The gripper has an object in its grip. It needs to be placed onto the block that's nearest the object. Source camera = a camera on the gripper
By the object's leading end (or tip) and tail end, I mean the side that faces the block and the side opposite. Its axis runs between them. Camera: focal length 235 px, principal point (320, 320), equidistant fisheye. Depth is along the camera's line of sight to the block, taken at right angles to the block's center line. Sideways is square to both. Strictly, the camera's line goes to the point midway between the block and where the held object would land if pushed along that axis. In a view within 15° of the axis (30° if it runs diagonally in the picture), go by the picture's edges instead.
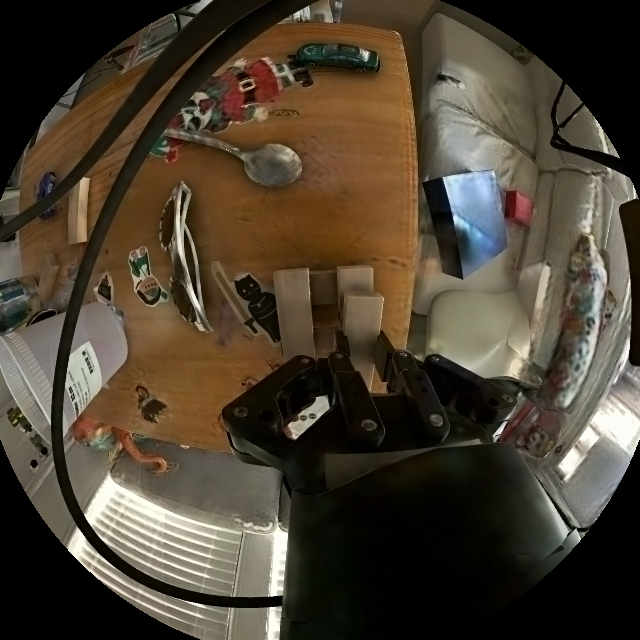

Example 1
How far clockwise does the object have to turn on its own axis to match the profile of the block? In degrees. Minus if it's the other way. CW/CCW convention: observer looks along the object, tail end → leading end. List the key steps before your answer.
Across its leading end, its midline runs from (341, 339) to (373, 340)
Matched to the block, that would run from (341, 341) to (373, 338)
So it's rolled about 5° clockwise
Answer: -5
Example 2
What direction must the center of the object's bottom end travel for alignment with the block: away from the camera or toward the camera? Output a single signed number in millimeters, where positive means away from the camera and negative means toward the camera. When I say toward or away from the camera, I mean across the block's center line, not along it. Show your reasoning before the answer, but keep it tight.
Leading end at (357, 340), block at (356, 319)
Gap along the axis ≈ 2.6 mm
Pushed straight on, it lands at (356, 338)
Its miss has a component of 17.7 px away from the camera
Scale that way ≈ 1.21 px/mm
Offset = 17.7 / 1.21 = 14.6 mm
Answer: -14.6
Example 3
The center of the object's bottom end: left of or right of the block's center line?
left
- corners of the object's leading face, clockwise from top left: (344, 290), (378, 291), (367, 380), (337, 380)
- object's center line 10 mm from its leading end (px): (359, 346)
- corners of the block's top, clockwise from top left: (338, 268), (373, 267), (371, 361), (341, 364)
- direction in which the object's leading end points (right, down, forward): [-0.01, -0.36, 0.93]
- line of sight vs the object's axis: 28 degrees
